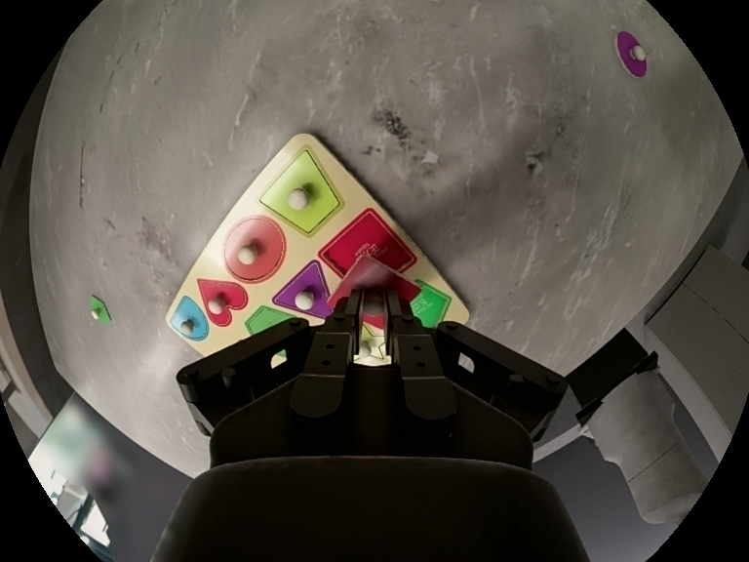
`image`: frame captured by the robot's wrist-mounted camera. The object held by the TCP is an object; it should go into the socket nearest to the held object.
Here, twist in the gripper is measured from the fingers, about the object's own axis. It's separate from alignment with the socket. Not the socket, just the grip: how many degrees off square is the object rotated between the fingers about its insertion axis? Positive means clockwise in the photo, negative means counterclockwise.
32°
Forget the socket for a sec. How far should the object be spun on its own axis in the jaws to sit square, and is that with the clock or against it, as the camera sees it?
32 degrees against the clock
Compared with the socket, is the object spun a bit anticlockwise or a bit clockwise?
anticlockwise
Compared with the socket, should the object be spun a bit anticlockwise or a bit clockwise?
clockwise
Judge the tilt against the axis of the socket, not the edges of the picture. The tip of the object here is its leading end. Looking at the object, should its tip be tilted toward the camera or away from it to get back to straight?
away
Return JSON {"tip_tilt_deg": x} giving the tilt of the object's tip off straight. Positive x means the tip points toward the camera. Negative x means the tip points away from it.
{"tip_tilt_deg": 9}
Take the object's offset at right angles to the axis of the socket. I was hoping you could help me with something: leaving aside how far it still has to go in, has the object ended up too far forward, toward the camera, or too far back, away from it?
back
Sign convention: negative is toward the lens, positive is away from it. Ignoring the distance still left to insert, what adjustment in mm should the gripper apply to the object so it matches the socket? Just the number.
-13.6
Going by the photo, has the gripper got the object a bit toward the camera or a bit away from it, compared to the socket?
A bit away from the camera, 13.6 mm.
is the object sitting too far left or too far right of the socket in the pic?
too far right
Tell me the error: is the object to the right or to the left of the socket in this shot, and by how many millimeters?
To the right, 5.2 millimeters
